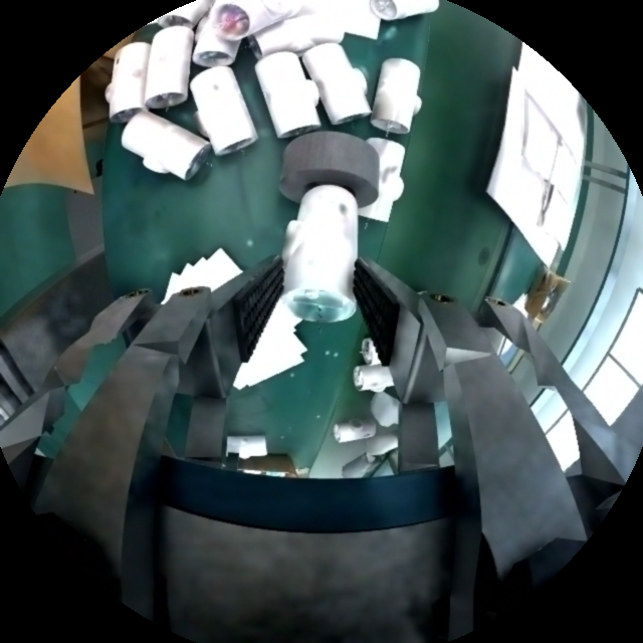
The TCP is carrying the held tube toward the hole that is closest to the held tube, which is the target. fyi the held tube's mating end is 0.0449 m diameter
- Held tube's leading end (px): [329, 205]
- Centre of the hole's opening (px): [328, 193]
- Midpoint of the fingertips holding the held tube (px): [318, 274]
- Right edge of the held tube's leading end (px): [356, 208]
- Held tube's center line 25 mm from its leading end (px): [327, 226]
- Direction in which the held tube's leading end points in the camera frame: [0.10, -0.92, 0.38]
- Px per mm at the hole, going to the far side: 0.5
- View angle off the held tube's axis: 40°
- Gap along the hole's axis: 14.5 mm
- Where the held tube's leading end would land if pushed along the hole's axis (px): [331, 189]
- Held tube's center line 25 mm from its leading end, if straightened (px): [326, 234]
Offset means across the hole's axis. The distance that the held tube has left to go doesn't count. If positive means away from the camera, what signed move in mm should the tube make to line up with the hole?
+7.8 mm
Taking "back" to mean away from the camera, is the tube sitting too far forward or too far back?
too far forward
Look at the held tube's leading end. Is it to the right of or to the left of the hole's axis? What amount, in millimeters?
1.9 mm right
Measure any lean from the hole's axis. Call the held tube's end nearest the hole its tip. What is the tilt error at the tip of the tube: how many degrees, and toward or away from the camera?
29° away from the camera
